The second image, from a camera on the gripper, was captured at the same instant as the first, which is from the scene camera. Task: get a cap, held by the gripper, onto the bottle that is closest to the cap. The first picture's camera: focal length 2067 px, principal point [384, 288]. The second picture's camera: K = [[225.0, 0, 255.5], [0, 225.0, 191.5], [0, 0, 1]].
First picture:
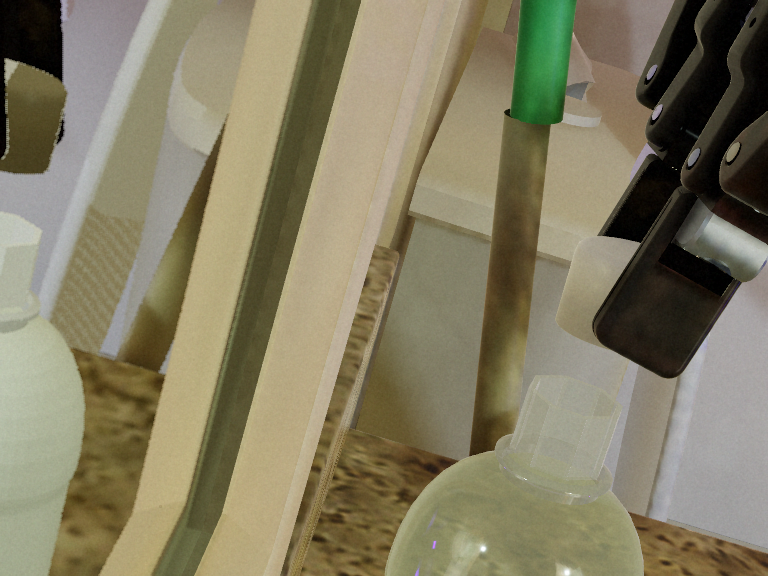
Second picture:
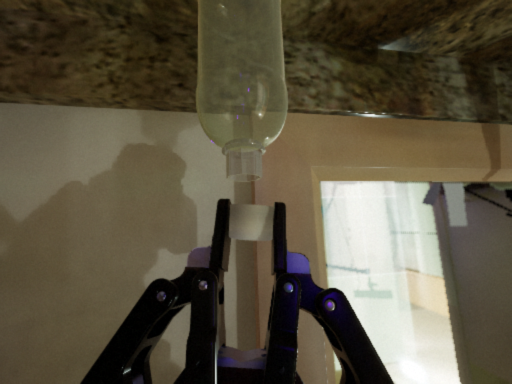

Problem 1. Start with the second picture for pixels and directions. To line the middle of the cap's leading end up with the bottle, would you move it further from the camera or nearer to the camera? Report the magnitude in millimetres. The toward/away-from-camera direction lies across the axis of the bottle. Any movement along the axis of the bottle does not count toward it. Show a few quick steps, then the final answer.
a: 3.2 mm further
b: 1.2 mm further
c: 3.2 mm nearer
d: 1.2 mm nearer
The second picture: leading end at [252, 206], bottle at [244, 177]
The first picture: leading end at [616, 335], bottle at [576, 396]
Let g be the gap along the axis, d the offset away from the second picture's camera, and s the offset to the right in the second picture
s ≈ 4.5 mm
In the second picture it looks 17.1 mm out along the axis: 0.97 g + 0.23 d = 17.1
In the first picture it looks 4.1 mm across the axis (right is positive): -0.97 d + 0.22 s = 4.1
Solving: g = 18.4 mm, d = -3.2 mm
Answer: a

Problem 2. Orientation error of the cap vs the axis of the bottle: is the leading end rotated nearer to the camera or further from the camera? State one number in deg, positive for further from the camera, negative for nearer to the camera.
-2

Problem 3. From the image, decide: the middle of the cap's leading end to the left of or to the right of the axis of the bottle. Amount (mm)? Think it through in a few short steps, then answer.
Leading end at [252, 206], bottle at [244, 177]
Gap along the axis ≈ 18.4 mm
Pushed straight on, it lands at [251, 176]
Its miss has a component of 7.3 px to the right
Scale that way ≈ 1.61 px/mm
Offset = 7.3 / 1.61 = 4.5 mm
Answer: 4.5 mm right

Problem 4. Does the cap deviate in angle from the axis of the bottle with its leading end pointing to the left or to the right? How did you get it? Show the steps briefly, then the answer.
Leading end at [252, 206]
10 mm back along its center line: [251, 223]
If it were straight, that would be at [253, 223]
The difference has a component of 1.6 px to the left
At about 1.68 px/mm, that's 1.6 / 1.68 = 1.0 mm
Its back end leans asin(1.0 / 10) = 6° that way, so its leading end points to the right
Answer: right
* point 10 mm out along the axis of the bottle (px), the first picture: [589, 357]
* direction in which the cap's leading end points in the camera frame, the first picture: [-0.23, 0.94, 0.26]
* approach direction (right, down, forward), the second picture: [-0.04, -0.98, 0.17]
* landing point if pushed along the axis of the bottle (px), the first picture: [591, 408]
